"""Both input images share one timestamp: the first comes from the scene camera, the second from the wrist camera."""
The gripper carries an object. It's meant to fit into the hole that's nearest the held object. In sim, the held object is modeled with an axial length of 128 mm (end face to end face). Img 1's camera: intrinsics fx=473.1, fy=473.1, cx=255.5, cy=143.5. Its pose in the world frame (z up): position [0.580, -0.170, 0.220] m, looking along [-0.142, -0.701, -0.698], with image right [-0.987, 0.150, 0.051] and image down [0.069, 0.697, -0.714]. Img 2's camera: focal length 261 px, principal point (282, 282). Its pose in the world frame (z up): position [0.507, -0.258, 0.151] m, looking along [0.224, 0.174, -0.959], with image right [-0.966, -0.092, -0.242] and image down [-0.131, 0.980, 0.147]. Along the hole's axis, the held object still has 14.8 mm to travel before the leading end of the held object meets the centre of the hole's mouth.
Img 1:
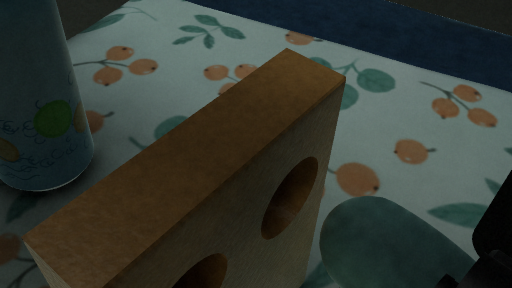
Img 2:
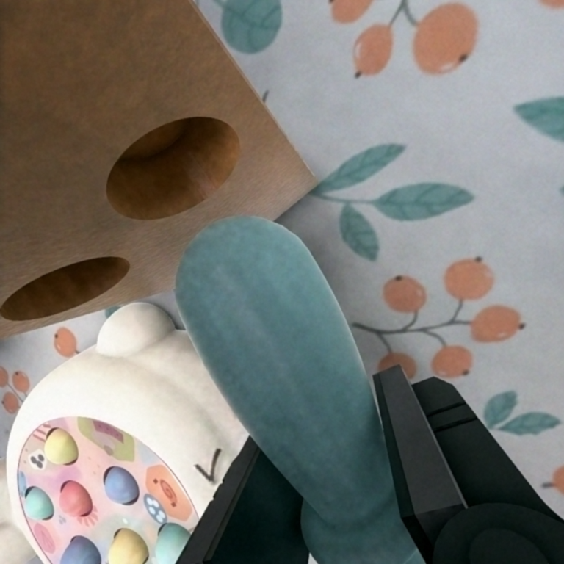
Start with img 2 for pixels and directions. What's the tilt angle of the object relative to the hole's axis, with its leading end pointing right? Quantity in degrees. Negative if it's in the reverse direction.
7

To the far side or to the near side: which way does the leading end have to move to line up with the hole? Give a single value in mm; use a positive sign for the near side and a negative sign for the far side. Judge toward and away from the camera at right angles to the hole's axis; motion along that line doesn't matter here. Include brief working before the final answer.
Img 2: leading end at (217, 225), hole at (181, 176)
Img 1: leading end at (329, 217), hole at (290, 198)
Let g be the gap along the axis, d the offset away from img 2's camera, and s the offset to the right in img 2
s ≈ 0.3 mm
In img 2 it looks 11.8 mm out along the axis: 0.87 g + 0.5 d = 11.8
In img 1 it looks -1.9 mm across the axis (down is positive): 0.84 d - 0.55 s = -1.9
Solving: g = 14.8 mm, d = -2.1 mm
Final answer: -2.1

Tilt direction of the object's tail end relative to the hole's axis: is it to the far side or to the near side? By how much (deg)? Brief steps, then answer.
Leading end at (217, 225)
50 mm back along its center line: (323, 426)
If it were straight, that would be at (345, 409)
The difference has a component of 1.8 px to the near side
At about 2.39 px/mm, that's 1.8 / 2.39 = 0.8 mm
Its tail end leans asin(0.8 / 50) = 1° that way, so its leading end points to the far side
Final answer: near side, 1°
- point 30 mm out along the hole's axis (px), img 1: (367, 248)
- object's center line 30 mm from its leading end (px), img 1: (409, 275)
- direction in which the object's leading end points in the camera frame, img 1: [-0.70, -0.49, 0.53]
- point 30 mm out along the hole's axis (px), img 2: (255, 281)
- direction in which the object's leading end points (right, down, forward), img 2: [-0.47, -0.88, 0.04]
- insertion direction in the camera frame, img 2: [-0.57, -0.82, 0.02]
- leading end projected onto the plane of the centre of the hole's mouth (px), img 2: (179, 171)
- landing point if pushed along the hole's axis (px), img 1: (293, 193)

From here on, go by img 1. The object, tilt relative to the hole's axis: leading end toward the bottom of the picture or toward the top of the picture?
up

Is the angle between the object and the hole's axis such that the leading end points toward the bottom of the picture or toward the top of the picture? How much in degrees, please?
up, 3°
